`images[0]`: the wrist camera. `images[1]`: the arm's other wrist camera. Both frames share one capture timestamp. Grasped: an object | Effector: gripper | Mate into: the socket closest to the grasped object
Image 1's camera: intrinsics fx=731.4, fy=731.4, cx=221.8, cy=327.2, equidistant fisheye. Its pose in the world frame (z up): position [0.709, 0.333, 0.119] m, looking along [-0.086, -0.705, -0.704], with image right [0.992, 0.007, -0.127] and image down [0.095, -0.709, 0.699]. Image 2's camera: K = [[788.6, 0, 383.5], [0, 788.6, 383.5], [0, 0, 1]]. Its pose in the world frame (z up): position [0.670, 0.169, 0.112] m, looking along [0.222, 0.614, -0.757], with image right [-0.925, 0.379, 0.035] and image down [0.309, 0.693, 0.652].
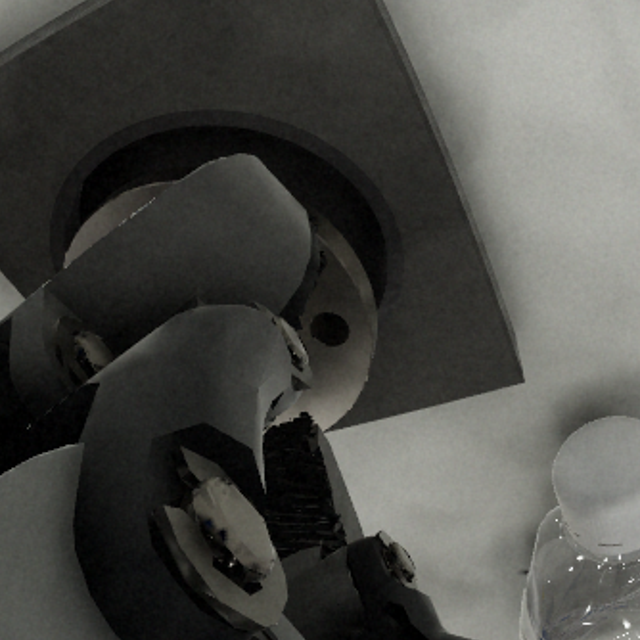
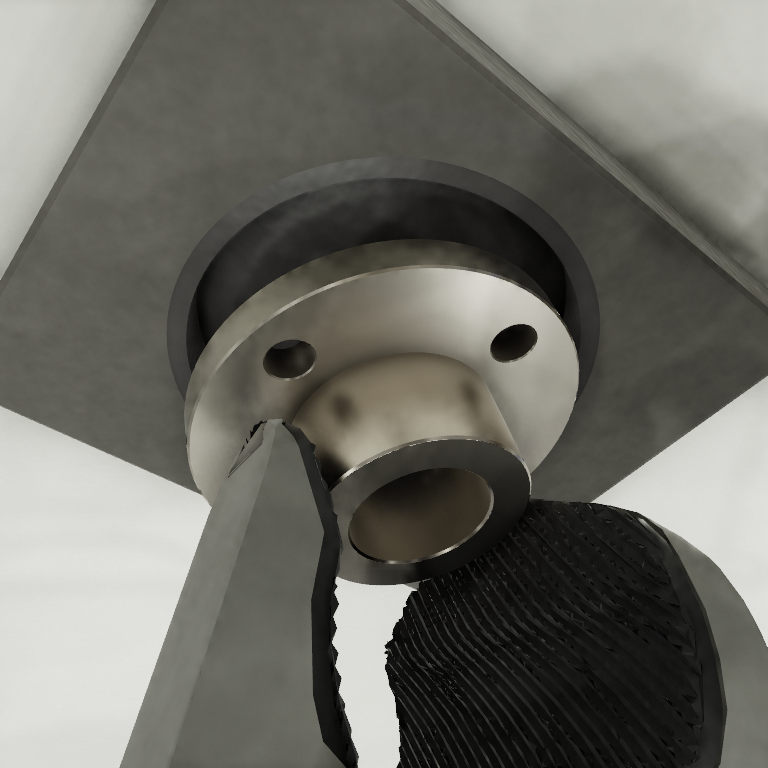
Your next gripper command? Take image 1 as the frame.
Tilt the object's tail end 11 degrees right and 6 degrees away from the camera, pivoting on its leading end. Then push it straight in.
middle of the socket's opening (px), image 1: [222, 270]
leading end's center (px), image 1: [218, 312]
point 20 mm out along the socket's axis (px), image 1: [207, 346]
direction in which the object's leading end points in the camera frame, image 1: [0.29, -0.58, 0.76]
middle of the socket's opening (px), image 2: [384, 358]
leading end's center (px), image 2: [381, 402]
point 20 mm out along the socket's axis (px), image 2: [390, 448]
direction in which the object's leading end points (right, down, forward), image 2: [-0.24, -0.67, 0.70]
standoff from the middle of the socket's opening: 11 mm
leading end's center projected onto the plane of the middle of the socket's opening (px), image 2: [379, 357]
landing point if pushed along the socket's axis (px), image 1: [226, 273]

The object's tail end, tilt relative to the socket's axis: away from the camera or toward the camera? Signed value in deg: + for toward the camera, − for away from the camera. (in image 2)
-4

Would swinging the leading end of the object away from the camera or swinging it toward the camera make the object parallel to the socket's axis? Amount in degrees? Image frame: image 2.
away, 4 degrees
